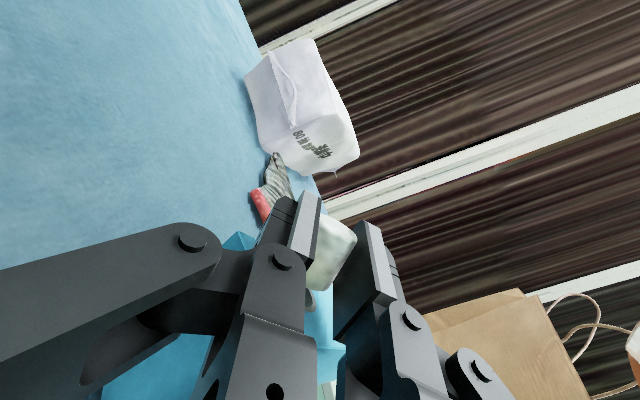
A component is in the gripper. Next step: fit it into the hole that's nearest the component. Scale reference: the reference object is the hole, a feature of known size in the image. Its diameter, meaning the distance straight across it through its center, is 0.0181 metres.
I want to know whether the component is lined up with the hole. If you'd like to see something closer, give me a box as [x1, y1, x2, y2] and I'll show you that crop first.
[250, 190, 400, 340]
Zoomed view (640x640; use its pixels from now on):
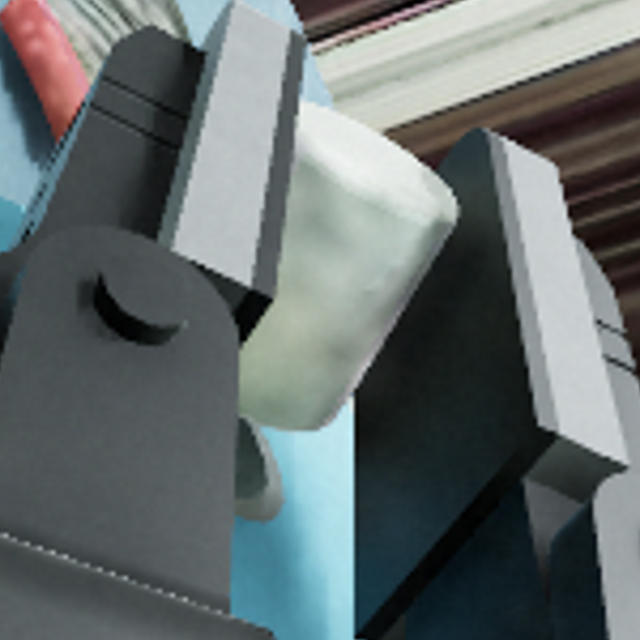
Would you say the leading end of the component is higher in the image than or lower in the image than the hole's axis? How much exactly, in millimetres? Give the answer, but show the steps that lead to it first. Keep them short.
Leading end at (241, 369), hole at (193, 407)
Gap along the axis ≈ 5.5 mm
Pushed straight in, it lands at (193, 411)
Its miss has a component of 3.1 px down in the image
Scale that way ≈ 12.04 px/mm
Offset = 3.1 / 12.04 = 0.3 mm
So: 0.3 mm lower
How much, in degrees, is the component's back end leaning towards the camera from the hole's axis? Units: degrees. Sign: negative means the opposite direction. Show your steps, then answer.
If it were straight, the component would be seen about 72° from end-on
It's seen about 66° from end-on
Its back end leans 72 - 66 = 6° closer to the camera, so its leading end points farther from the camera
So: 6
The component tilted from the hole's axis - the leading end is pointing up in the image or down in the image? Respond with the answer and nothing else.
Down
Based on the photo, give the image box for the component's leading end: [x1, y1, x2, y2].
[148, 305, 333, 439]
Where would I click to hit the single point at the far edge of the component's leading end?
(271, 339)
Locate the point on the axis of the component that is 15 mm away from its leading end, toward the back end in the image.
(329, 220)
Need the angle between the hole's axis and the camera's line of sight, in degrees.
69
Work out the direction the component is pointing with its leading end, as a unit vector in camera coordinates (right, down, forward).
[-0.48, 0.85, 0.19]
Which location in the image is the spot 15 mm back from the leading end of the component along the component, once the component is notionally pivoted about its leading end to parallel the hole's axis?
(375, 253)
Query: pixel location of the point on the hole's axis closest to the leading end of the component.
(241, 365)
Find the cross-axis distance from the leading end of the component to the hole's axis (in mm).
0.5
